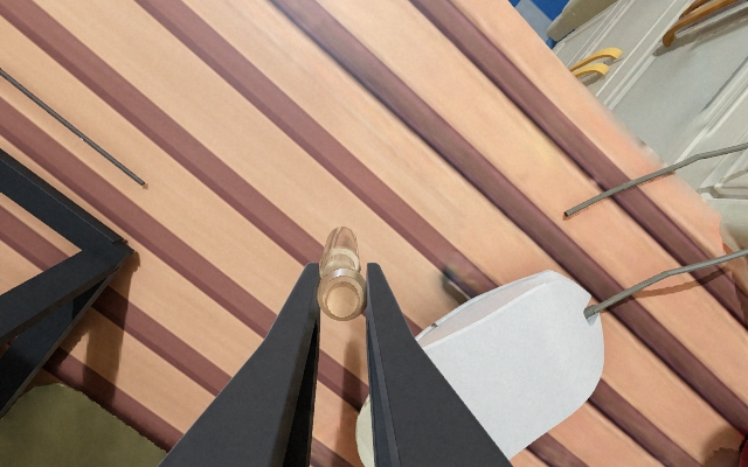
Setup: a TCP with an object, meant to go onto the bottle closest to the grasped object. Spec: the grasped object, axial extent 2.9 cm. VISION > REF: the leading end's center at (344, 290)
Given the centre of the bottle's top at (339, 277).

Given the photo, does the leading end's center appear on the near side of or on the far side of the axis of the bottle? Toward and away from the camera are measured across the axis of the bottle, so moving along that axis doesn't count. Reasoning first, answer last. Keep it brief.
Leading end at (344, 290), bottle at (339, 277)
Gap along the axis ≈ 2.0 mm
Pushed straight on, it lands at (344, 288)
Its miss has a component of 11.2 px to the far side
Scale that way ≈ 3.2 px/mm
Offset = 11.2 / 3.2 = 3.5 mm
Answer: far side
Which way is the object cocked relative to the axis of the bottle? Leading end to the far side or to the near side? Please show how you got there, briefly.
Leading end at (344, 290)
20 mm back along its center line: (342, 297)
If it were straight, that would be at (342, 313)
The difference has a component of 15.2 px to the near side
At about 3.88 px/mm, that's 15.2 / 3.88 = 3.9 mm
Its rear end leans asin(3.9 / 20) = 11° that way, so its leading end points to the far side
Answer: far side
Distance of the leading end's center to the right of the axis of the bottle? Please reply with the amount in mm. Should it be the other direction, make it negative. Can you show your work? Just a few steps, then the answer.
Leading end at (344, 290), bottle at (339, 277)
Gap along the axis ≈ 2.0 mm
Pushed straight on, it lands at (344, 288)
Its miss has a component of 5.9 px right
Scale that way ≈ 3.3 px/mm
Offset = 5.9 / 3.3 = 1.8 mm
Answer: 1.8
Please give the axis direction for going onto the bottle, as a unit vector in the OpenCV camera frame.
[-0.06, -0.14, 0.99]
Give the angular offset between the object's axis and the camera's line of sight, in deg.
5 degrees
